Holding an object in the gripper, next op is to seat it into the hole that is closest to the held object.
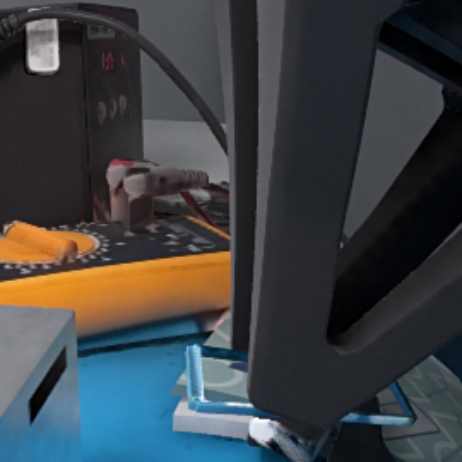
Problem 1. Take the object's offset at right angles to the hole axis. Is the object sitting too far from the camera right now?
No
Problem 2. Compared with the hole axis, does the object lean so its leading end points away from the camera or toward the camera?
toward
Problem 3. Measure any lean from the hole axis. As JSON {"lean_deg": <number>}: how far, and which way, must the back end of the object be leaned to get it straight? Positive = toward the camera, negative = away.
{"lean_deg": 13}
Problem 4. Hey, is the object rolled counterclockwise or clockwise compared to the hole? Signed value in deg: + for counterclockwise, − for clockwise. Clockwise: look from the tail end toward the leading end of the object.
7
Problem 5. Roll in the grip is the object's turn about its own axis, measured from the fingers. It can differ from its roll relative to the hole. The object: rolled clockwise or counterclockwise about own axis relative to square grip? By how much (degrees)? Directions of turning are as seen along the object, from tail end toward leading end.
counterclockwise, 8°
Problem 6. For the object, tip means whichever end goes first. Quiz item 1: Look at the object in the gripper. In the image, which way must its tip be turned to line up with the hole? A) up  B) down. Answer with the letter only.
B
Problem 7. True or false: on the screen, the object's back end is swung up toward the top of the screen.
False
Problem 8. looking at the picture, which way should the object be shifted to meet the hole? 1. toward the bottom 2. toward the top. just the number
1
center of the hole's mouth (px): [49, 382]
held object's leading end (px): [187, 375]
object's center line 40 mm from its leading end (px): [408, 411]
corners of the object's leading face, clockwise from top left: [187, 342], [189, 403], [187, 412], [185, 351]
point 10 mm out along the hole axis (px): [104, 388]
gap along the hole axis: 23.9 mm
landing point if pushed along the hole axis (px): [47, 361]
